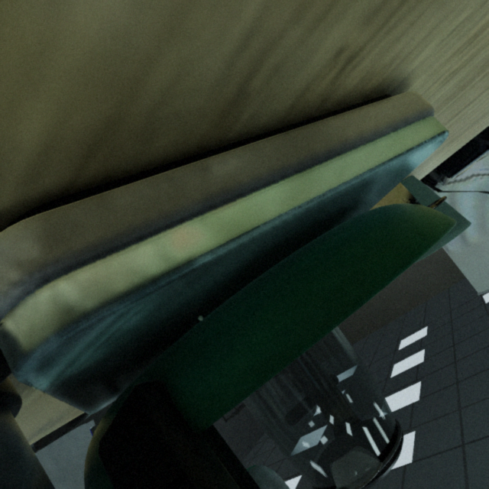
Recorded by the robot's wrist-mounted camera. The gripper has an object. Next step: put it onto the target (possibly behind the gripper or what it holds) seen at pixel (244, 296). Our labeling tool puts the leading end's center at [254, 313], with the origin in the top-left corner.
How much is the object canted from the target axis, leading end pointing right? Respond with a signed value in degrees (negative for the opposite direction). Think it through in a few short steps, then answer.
Leading end at [254, 313]
20 mm back along its center line: [279, 347]
If it were straight, that would be at [278, 347]
The difference has a component of 0.9 px right
At about 2.08 px/mm, that's 0.9 / 2.08 = 0.4 mm
Its tail end leans asin(0.4 / 20) = 1° that way, so its leading end points left
Answer: -1
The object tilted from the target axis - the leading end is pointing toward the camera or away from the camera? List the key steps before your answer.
If it were straight, the object would be seen about 87° from end-on
It's seen about 84° from end-on
Its tail end leans 87 - 84 = 3° toward the camera, so its leading end points away from the camera
Answer: Away
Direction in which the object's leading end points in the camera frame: [-0.59, -0.75, 0.29]
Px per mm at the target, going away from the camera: 0.3
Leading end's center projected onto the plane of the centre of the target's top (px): [246, 302]
